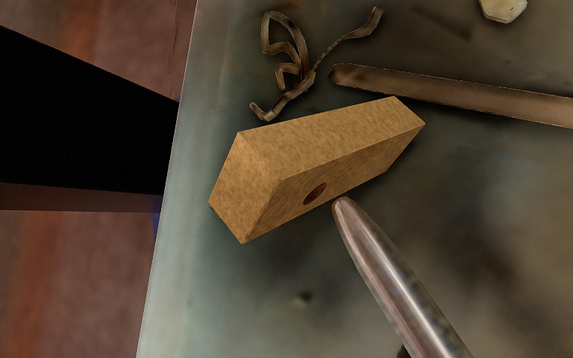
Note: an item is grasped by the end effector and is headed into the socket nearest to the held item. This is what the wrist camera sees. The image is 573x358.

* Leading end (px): (338, 200)
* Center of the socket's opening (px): (315, 193)
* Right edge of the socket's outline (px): (327, 182)
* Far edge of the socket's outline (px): (318, 196)
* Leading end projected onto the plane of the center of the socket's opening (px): (317, 178)
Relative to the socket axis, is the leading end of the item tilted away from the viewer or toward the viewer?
Away
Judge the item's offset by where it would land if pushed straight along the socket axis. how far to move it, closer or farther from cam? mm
farther, 13 mm
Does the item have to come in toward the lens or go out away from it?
out
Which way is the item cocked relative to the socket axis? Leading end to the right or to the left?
Right
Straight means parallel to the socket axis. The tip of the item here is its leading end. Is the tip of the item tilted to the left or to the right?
The tip is tilted to the right.
